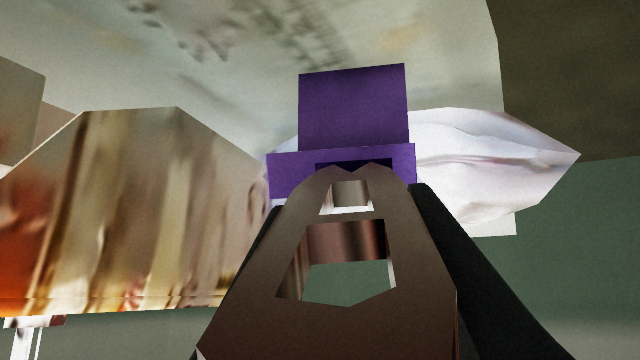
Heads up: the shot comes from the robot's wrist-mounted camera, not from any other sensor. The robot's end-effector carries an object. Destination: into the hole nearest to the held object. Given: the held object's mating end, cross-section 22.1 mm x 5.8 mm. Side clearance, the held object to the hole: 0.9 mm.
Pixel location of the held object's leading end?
[352, 172]

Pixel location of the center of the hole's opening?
[353, 172]

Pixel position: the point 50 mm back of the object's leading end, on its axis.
[349, 212]

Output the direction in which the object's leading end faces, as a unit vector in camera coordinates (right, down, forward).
[0.09, -0.16, 0.98]

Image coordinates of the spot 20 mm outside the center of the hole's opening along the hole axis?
[345, 175]

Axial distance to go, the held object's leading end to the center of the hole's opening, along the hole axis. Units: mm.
Can't tell exactly when looking along the axis: probably 1 to 14 mm. A look from the side would help.

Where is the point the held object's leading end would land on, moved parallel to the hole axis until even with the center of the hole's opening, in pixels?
[353, 172]

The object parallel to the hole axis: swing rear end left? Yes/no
yes

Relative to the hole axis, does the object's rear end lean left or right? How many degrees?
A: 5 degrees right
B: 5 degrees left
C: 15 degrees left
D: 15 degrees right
A

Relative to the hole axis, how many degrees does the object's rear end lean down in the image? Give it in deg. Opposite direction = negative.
6

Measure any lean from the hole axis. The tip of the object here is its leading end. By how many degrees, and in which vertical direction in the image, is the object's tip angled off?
6° up

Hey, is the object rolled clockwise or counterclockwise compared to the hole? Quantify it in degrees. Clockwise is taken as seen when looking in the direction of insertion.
0 degrees

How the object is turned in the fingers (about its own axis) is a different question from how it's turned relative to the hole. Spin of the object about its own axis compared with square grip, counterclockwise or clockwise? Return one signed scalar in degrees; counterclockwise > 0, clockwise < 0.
1

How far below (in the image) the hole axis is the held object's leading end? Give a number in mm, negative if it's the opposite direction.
-0.2
